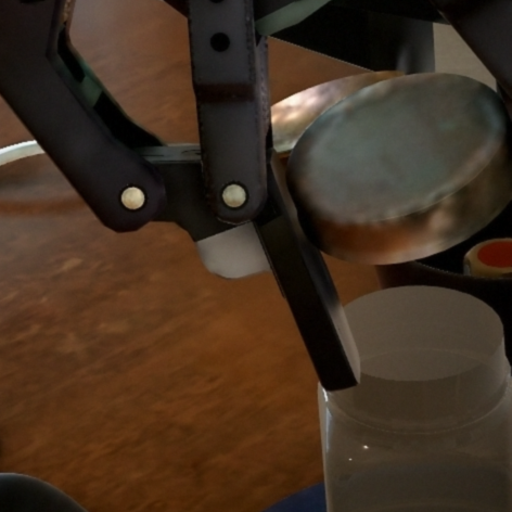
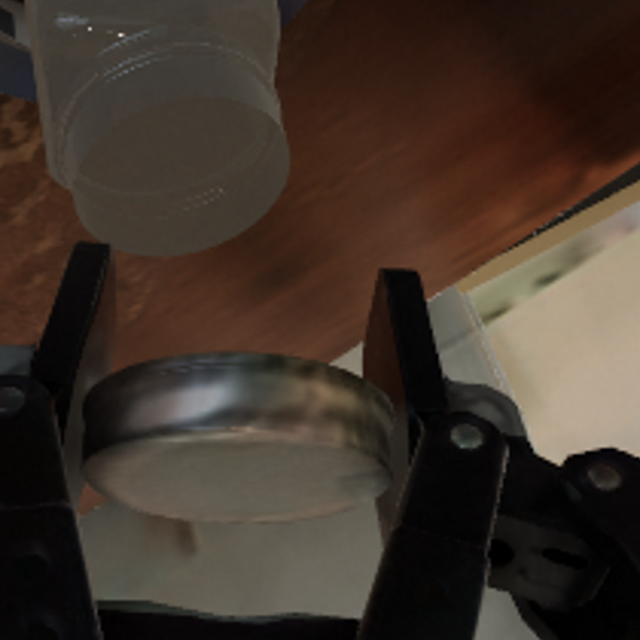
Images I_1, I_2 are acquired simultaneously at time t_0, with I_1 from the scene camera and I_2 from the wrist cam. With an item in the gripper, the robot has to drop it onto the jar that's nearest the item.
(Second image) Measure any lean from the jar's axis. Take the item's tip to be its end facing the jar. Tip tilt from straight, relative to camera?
5.7° toward the camera.
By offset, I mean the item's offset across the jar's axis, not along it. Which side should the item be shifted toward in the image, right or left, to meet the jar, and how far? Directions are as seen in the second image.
Right, 1.6 mm
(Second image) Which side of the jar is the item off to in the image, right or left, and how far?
Left, 1.6 mm
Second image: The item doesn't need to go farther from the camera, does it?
No, it doesn't.
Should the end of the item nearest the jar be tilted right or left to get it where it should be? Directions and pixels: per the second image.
left
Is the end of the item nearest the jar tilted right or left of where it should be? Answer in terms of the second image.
right
